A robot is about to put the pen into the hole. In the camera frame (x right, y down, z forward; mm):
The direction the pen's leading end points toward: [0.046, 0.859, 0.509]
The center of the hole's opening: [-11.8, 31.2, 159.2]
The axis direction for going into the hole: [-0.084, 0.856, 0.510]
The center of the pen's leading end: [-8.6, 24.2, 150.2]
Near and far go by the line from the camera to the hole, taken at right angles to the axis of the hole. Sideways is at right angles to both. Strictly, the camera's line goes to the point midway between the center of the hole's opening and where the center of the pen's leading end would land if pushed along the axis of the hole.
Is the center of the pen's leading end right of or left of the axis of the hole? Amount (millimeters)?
2.3 mm right
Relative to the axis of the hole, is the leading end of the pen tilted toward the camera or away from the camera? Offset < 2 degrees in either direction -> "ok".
ok
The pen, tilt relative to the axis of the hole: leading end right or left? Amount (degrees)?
7 degrees right
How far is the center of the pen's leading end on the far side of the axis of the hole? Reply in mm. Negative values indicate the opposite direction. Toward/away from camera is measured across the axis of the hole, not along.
-4.3
